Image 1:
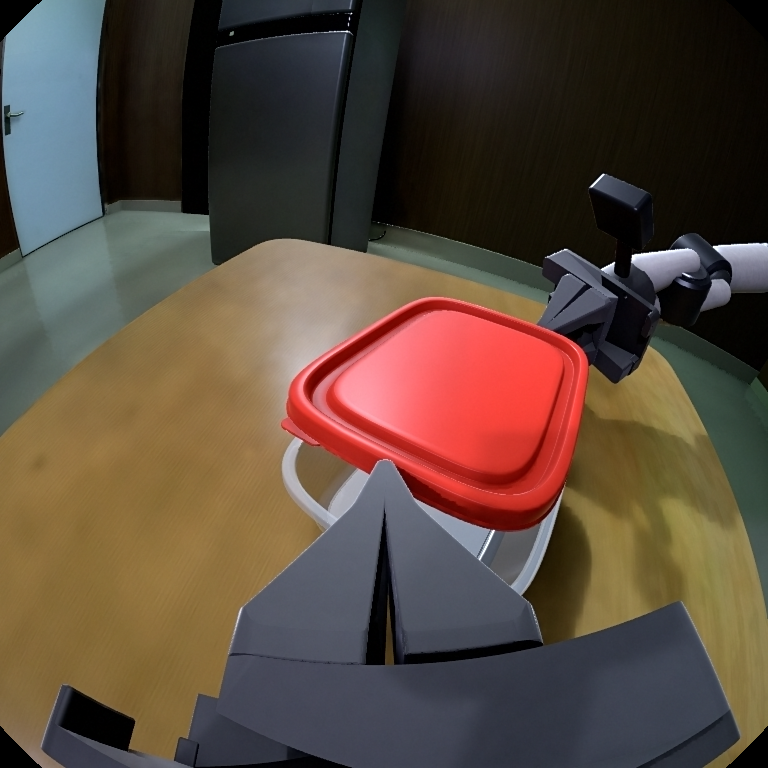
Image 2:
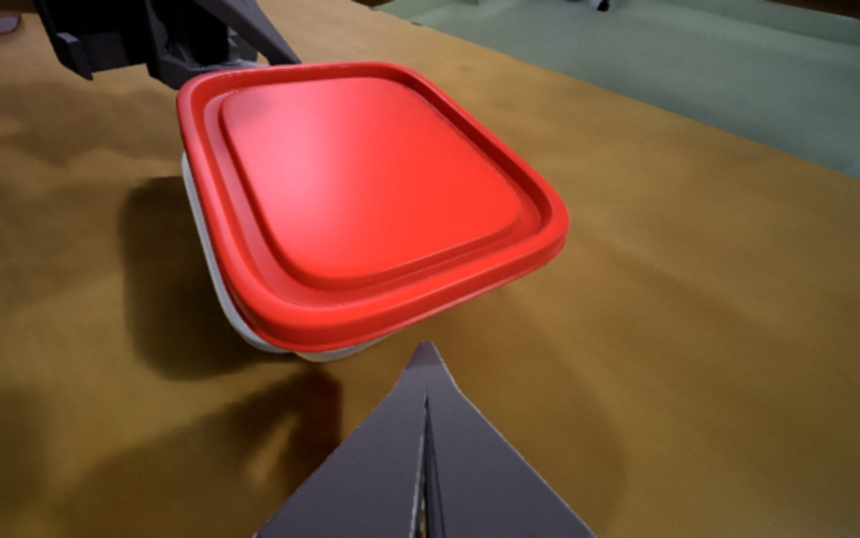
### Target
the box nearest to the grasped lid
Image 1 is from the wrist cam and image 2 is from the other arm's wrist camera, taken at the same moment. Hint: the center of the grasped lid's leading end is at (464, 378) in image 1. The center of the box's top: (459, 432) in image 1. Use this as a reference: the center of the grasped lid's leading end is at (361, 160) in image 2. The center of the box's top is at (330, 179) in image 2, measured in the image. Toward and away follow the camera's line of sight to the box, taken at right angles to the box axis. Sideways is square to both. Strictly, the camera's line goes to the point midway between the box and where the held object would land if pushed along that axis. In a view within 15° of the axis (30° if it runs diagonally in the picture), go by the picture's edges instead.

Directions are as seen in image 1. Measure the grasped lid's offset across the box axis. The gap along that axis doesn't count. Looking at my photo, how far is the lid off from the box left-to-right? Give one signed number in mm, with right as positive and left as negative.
-8.1 mm
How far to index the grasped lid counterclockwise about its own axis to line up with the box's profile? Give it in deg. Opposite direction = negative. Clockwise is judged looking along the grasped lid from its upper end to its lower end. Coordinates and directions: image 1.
+1
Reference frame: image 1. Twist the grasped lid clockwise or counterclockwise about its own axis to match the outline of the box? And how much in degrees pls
Counterclockwise, 1°
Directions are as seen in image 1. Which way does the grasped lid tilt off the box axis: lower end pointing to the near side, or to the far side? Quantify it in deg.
Near side, 3°
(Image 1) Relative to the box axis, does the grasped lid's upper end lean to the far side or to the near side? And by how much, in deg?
Far side, 3°
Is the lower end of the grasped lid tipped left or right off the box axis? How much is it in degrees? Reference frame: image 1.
Right, 7°
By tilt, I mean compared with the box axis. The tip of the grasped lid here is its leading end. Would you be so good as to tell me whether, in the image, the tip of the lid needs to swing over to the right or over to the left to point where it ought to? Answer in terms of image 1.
It needs to swing 7° over to the left.
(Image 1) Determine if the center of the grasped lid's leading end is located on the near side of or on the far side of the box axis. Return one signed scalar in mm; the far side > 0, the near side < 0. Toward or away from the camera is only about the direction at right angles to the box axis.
+18.5
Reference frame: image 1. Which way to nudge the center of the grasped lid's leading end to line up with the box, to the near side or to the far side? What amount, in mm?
Near side, 18.5 mm
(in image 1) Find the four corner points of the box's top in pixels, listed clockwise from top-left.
(252, 468), (422, 324), (582, 404), (516, 634)
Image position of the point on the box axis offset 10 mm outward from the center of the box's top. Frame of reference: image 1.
(465, 418)
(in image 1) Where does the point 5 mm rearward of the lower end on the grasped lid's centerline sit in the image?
(466, 370)
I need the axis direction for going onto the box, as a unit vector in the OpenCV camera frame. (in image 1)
[-0.16, 0.75, 0.65]
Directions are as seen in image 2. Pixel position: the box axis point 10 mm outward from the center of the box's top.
(326, 161)
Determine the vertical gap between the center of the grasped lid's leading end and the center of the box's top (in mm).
17.1 mm
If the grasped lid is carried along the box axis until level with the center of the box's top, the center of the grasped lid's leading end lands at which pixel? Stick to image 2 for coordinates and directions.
(366, 193)
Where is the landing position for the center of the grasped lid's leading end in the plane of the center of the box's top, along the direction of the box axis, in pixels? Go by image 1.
(454, 403)
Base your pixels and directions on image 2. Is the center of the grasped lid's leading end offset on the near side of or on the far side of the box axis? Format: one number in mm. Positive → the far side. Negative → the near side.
-13.7
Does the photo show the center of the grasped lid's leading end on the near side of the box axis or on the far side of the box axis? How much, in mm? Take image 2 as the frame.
Near side, 13.7 mm
